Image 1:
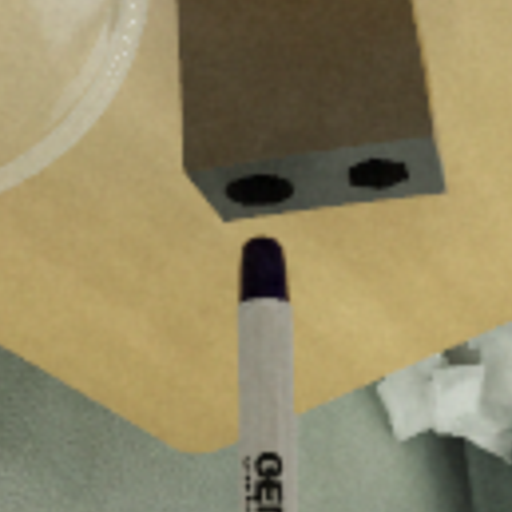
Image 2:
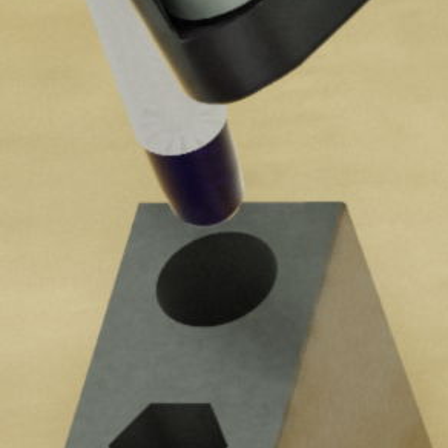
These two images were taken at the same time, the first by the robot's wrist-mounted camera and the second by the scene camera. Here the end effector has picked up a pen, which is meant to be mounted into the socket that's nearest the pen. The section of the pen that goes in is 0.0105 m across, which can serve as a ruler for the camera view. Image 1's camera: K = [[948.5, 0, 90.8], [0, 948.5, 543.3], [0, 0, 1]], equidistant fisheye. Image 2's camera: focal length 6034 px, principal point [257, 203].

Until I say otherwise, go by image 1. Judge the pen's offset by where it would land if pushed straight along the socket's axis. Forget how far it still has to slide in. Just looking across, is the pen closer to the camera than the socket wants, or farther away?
closer
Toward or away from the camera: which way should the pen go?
Away from the camera
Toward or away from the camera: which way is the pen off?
Toward the camera
